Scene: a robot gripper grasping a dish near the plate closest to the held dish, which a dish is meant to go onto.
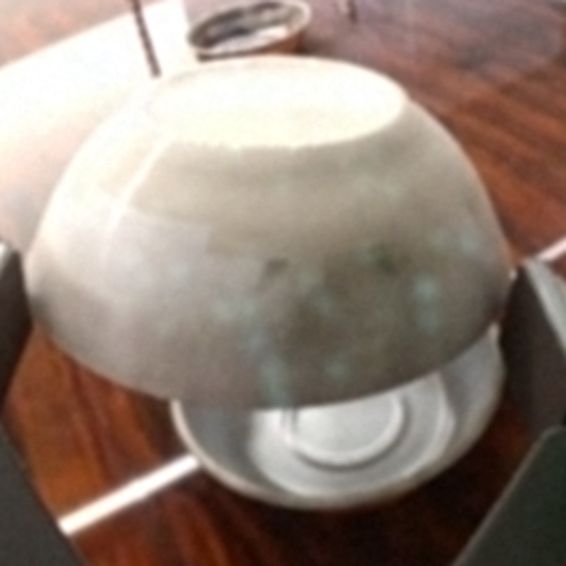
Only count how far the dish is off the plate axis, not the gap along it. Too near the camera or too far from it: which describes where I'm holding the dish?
Too far from it.
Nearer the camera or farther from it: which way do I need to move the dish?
Nearer the camera.
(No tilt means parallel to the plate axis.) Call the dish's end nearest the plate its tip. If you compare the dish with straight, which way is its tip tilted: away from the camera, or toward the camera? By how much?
Toward the camera, 6 degrees
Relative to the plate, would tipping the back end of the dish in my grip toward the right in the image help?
No
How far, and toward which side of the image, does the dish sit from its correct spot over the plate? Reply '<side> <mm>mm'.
left 7.7mm
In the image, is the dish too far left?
Yes
